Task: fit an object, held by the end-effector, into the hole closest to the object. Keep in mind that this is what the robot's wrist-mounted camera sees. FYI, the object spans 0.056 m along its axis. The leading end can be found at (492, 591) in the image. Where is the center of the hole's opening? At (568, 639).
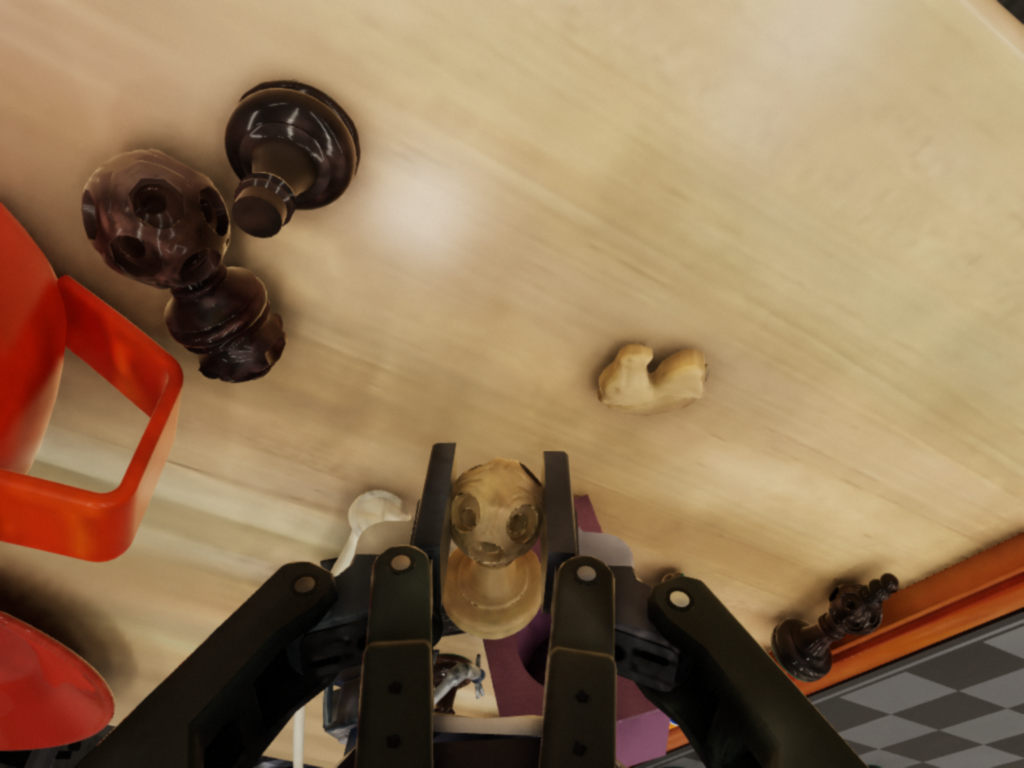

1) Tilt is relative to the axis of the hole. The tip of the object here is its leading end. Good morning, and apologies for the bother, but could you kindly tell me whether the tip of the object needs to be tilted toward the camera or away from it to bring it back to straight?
Toward

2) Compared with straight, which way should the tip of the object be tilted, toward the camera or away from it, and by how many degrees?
Toward the camera, 3°

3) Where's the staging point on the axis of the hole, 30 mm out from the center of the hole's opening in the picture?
(562, 595)

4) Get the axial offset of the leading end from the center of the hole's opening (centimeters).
3.61 cm

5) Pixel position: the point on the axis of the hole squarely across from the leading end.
(561, 586)

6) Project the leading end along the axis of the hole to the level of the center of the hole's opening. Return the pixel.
(506, 644)
